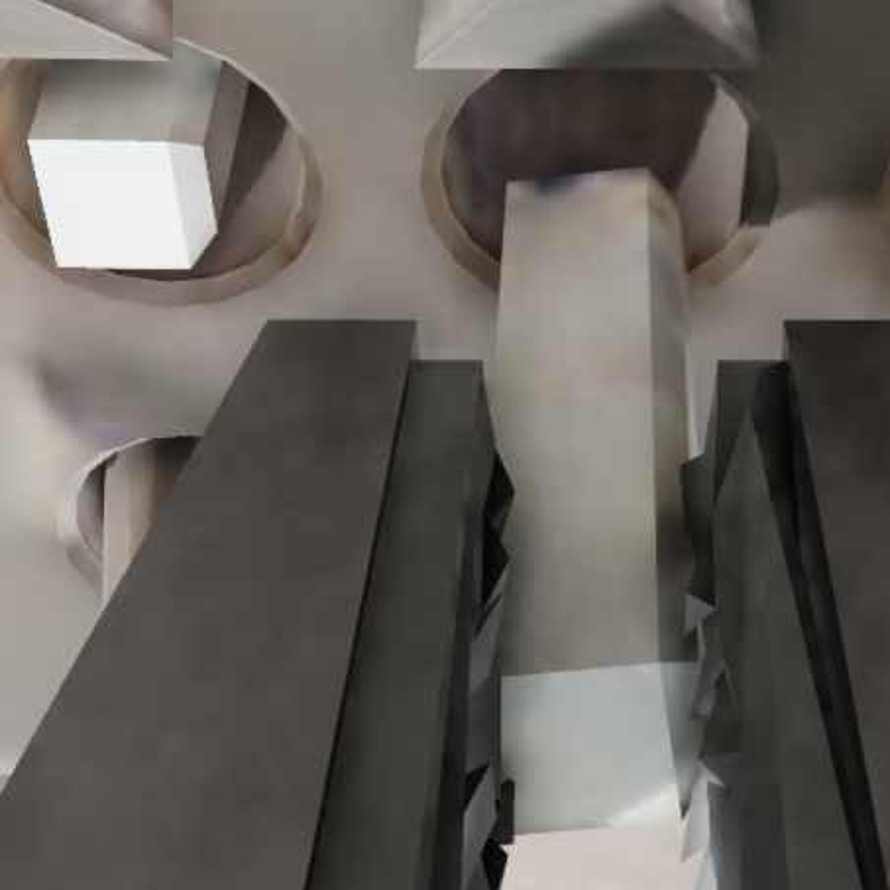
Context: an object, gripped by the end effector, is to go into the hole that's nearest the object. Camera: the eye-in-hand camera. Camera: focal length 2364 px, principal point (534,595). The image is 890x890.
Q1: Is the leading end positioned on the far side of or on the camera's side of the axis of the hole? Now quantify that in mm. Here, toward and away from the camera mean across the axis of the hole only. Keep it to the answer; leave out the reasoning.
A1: 0.5 mm to the far side
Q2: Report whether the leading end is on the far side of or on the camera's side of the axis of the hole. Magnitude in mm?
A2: 0.5 mm to the far side
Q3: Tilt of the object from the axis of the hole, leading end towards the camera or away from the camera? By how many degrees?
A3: 10 deg away
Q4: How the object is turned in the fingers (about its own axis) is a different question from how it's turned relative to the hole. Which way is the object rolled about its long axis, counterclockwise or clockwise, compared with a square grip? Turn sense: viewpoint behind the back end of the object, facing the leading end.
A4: Counterclockwise
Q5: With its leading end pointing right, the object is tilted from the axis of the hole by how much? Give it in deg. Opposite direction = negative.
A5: -1
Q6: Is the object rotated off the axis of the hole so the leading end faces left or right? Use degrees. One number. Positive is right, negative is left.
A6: -1
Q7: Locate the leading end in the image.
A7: (600,245)
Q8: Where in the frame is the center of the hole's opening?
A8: (599,187)
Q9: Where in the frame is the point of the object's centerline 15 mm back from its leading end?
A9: (599,494)
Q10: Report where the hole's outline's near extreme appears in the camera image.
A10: (606,52)
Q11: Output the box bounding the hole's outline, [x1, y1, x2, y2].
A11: [439, 53, 761, 306]
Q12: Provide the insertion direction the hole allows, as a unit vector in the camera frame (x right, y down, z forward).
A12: [0.05, -0.76, 0.65]
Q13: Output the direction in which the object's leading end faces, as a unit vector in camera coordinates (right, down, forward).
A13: [0.02, -0.64, 0.77]
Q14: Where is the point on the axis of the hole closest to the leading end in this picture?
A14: (597,234)
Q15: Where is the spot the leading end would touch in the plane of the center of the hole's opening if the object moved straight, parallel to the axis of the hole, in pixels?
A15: (603,198)
